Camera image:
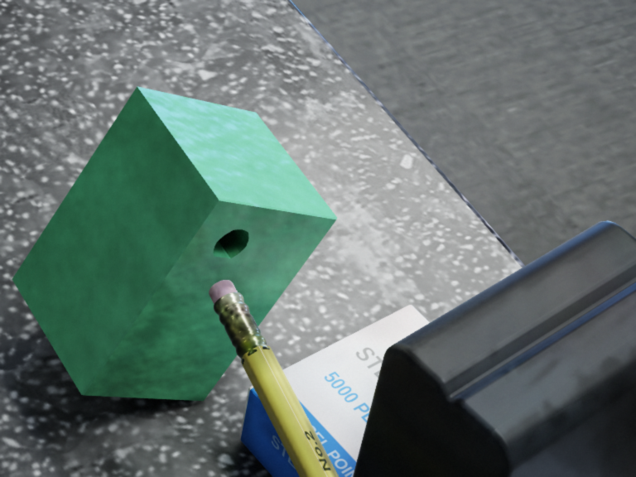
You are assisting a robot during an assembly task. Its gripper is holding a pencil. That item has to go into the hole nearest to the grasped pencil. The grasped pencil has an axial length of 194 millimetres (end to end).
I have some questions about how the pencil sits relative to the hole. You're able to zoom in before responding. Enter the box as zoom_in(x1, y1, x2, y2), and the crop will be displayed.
zoom_in(120, 180, 360, 420)
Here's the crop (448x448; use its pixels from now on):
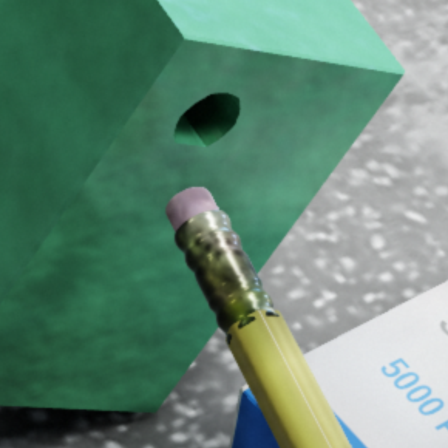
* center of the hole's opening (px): [207, 121]
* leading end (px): [185, 199]
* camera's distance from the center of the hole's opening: 42.1 cm
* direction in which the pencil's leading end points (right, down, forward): [-0.44, -0.77, 0.46]
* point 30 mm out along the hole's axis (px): [323, 285]
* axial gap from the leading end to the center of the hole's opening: 7.2 mm
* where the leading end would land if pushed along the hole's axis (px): [159, 160]

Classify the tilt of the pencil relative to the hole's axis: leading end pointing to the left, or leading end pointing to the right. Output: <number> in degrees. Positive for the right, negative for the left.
6

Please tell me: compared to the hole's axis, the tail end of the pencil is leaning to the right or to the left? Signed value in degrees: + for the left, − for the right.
6

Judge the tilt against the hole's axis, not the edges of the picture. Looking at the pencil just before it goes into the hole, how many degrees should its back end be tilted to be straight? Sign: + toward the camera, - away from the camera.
+7°

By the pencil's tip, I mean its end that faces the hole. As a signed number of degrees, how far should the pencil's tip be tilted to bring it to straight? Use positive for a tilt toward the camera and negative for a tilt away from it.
-7°
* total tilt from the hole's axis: 9°
